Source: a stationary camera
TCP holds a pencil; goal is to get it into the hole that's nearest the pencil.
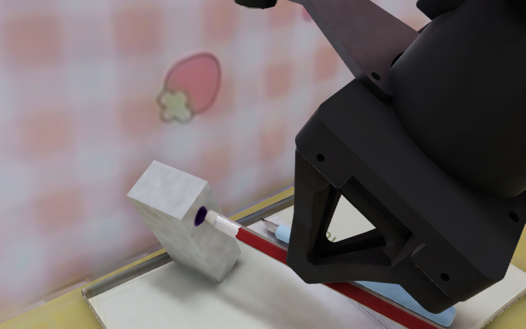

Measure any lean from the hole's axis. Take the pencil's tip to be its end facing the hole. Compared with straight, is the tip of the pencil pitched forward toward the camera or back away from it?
The tip is pitched forward toward the camera.

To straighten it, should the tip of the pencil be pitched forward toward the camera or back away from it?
The tip should be pitched back away from the camera.

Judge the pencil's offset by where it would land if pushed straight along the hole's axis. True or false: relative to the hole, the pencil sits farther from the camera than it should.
True

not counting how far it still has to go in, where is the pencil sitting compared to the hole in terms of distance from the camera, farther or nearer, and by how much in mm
farther, 1.5 mm

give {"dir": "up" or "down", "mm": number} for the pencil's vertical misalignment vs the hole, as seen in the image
{"dir": "up", "mm": 1.6}

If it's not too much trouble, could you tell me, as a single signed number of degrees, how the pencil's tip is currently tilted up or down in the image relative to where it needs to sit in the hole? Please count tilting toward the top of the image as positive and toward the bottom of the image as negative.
+3°
